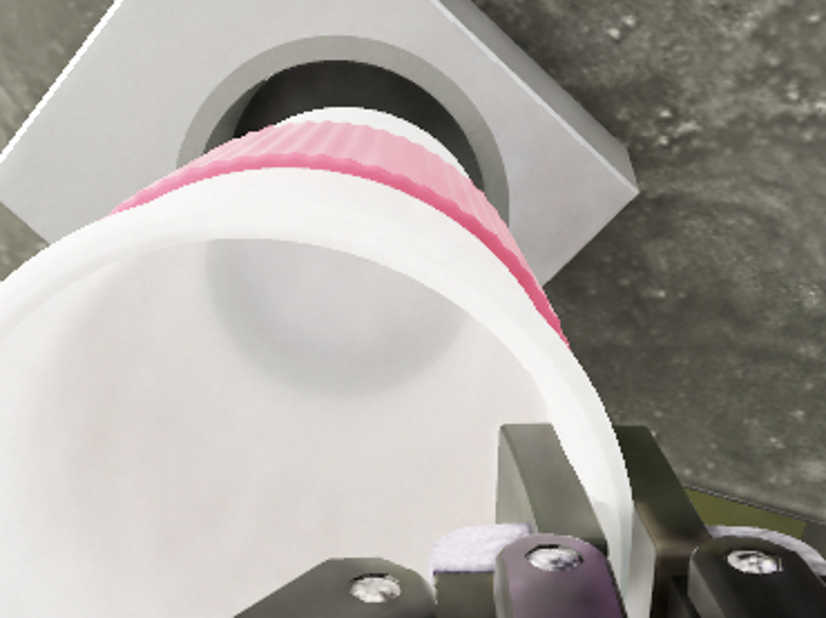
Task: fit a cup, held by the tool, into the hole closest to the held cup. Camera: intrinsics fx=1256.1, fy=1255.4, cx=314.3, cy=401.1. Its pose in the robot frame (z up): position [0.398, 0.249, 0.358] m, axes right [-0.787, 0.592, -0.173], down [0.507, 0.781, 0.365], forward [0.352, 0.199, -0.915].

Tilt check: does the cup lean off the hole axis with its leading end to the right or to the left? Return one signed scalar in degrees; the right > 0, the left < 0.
-4.9

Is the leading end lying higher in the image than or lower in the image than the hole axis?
lower

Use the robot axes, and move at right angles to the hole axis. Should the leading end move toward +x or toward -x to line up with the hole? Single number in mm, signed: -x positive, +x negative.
1.0

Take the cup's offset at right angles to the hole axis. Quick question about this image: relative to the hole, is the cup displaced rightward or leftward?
It's displaced rightward.

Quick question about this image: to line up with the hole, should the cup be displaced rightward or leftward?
It should be displaced leftward.

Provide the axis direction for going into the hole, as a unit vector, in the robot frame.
[0.00, 0.00, -1.00]

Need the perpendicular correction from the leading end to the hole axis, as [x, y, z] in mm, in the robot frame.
[-1.0, -7.7, 0.0]

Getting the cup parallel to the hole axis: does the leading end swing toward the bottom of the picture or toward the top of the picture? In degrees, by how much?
1.1° up

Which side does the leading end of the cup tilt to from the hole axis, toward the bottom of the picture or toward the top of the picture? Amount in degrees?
1.1° down

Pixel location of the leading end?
[345, 251]

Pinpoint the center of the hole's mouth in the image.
[337, 211]

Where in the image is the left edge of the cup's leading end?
[204, 247]

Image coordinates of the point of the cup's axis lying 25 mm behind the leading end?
[337, 278]

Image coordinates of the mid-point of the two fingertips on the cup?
[573, 487]

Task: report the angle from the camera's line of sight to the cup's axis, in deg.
14.3

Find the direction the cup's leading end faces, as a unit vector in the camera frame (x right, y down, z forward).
[0.09, -0.35, 0.93]

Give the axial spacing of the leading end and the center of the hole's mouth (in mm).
12.0

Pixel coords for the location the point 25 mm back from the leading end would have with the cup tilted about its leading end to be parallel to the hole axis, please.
[328, 280]

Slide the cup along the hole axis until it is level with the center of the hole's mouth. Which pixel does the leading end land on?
[352, 239]
